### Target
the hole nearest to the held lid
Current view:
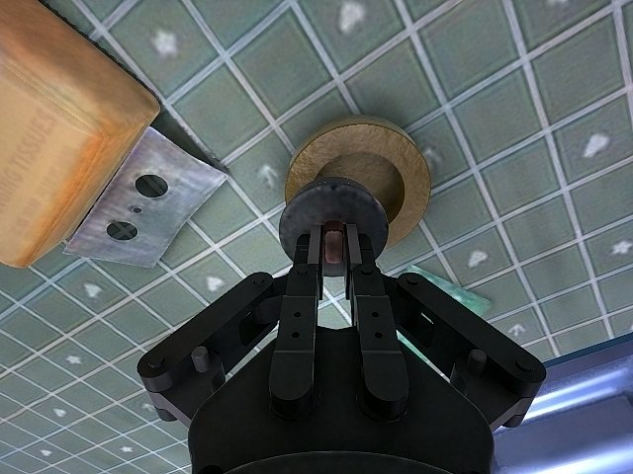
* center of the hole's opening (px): [357, 197]
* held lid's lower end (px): [332, 219]
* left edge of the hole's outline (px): [310, 203]
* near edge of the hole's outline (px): [352, 151]
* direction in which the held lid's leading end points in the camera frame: [0.02, -0.54, 0.84]
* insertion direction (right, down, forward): [0.01, -0.54, 0.84]
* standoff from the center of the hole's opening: 27.3 mm
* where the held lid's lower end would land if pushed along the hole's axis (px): [331, 198]
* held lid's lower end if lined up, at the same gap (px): [361, 217]
